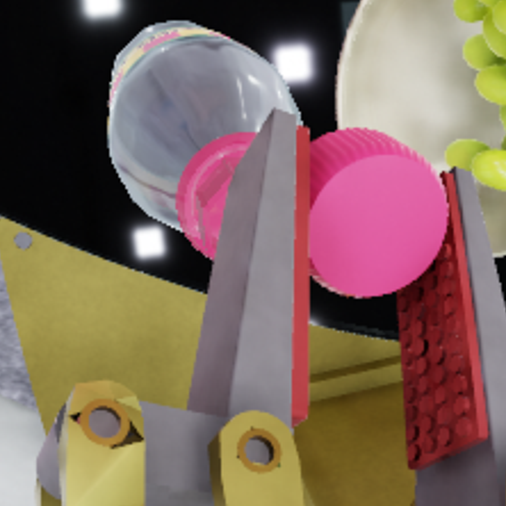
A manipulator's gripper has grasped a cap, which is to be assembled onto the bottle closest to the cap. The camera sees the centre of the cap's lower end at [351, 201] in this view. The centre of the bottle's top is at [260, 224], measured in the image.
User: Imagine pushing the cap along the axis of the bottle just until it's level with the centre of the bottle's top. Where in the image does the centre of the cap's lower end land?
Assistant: [337, 188]
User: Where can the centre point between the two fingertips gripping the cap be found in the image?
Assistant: [352, 186]
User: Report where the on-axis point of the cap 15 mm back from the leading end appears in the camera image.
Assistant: [377, 225]
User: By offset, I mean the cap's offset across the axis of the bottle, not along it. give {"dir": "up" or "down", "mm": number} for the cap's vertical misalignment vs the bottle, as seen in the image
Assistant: {"dir": "up", "mm": 6.3}
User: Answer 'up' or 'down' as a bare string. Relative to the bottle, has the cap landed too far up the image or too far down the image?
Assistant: up
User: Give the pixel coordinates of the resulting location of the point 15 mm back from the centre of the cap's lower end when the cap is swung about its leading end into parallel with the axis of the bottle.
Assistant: [377, 225]
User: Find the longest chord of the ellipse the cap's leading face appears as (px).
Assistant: 151 px
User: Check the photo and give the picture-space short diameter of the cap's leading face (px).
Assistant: 136 px
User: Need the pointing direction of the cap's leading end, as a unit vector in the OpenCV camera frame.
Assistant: [-0.27, -0.18, 0.95]
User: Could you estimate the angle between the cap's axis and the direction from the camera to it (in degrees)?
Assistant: 26 deg
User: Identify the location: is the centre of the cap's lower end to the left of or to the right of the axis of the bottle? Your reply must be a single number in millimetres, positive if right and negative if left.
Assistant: 16.8
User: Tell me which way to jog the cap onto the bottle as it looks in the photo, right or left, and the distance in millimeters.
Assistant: Left, 16.8 millimeters
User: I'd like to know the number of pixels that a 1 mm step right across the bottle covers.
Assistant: 4.7
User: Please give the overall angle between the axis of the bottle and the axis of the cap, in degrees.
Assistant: 0 deg
